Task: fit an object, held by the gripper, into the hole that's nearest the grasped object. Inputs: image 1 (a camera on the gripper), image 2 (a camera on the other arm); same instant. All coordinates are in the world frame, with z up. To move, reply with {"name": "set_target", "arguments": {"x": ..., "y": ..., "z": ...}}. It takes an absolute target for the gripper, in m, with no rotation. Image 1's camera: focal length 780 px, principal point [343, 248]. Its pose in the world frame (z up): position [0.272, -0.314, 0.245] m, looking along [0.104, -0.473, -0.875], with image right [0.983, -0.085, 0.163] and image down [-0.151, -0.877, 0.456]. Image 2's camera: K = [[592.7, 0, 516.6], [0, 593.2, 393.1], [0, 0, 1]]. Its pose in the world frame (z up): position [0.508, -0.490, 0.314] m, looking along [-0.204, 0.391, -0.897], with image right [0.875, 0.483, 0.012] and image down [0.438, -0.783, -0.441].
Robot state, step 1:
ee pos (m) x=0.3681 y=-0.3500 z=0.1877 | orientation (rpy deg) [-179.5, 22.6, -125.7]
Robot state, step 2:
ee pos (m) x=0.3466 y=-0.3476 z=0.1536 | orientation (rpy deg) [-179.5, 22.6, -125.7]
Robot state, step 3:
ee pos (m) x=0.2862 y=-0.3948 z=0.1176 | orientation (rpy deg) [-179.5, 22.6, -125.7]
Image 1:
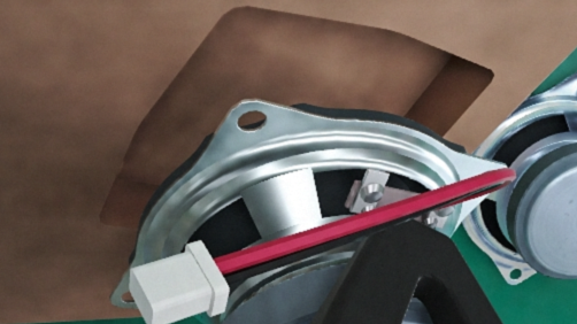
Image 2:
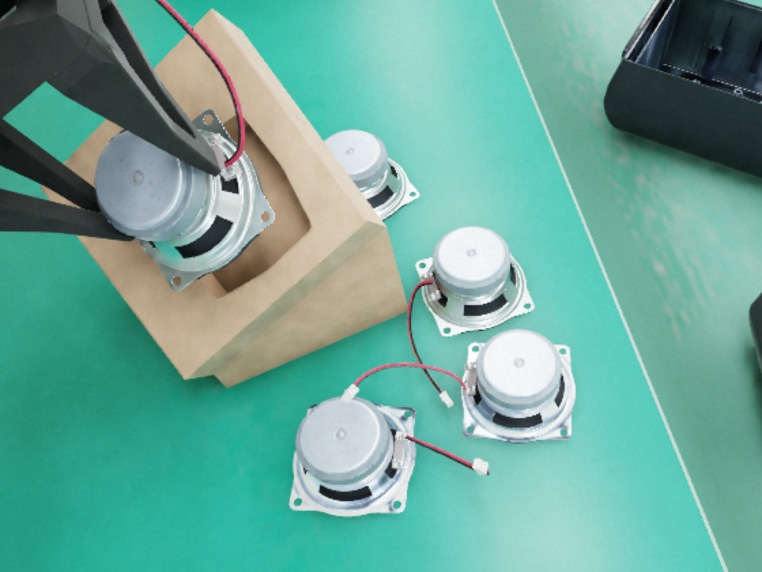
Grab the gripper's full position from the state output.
x=0.2862 y=-0.3948 z=0.1176
